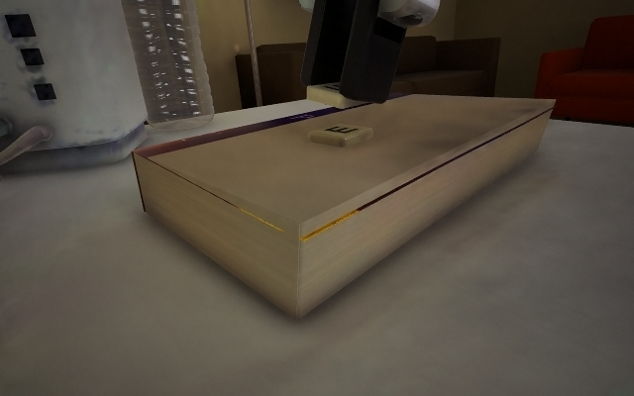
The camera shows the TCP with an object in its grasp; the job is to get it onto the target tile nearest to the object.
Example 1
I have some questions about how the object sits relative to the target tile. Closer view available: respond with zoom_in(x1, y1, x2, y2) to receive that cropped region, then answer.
zoom_in(290, 60, 410, 180)
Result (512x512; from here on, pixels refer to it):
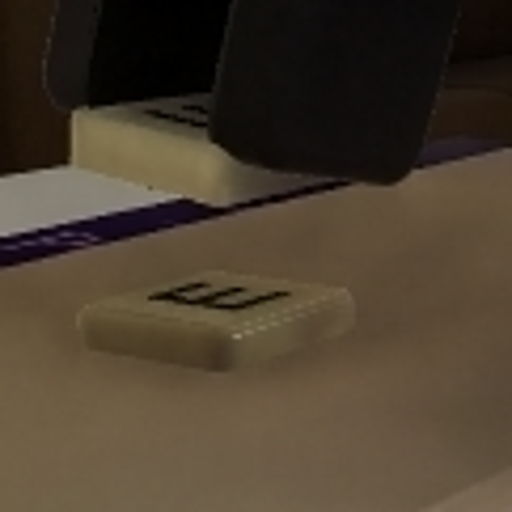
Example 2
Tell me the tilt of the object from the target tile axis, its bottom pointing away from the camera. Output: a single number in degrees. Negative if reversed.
6
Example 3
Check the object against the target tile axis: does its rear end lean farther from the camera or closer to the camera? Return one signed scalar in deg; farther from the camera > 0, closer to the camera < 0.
-6
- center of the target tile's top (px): [214, 296]
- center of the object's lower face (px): [211, 170]
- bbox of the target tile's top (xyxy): [67, 267, 361, 330]
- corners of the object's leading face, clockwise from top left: [61, 164], [205, 136], [361, 175], [219, 209]
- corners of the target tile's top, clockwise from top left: [67, 305], [206, 267], [361, 287], [222, 330]
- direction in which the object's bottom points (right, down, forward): [-0.03, 0.88, 0.48]
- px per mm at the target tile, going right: 10.7
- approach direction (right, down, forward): [0.06, 0.92, 0.39]
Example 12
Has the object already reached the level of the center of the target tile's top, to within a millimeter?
no
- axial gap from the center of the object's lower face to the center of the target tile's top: 0.0114 m
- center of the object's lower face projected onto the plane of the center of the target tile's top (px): [216, 295]
